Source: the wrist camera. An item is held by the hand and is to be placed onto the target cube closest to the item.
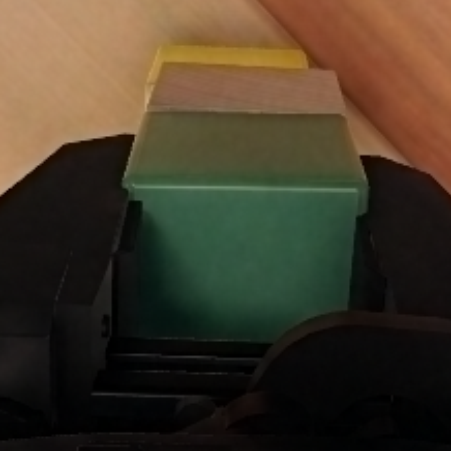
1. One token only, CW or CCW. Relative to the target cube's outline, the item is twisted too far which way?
CCW

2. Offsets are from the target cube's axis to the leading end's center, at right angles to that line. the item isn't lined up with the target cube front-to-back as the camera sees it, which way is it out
forward, toward the camera

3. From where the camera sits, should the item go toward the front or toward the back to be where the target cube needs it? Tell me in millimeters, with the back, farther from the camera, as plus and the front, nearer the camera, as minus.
+2.5 mm

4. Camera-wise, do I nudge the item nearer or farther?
farther

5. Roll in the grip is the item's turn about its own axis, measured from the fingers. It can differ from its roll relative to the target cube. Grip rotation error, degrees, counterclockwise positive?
+2.0°

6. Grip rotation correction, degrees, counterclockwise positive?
-2.0°
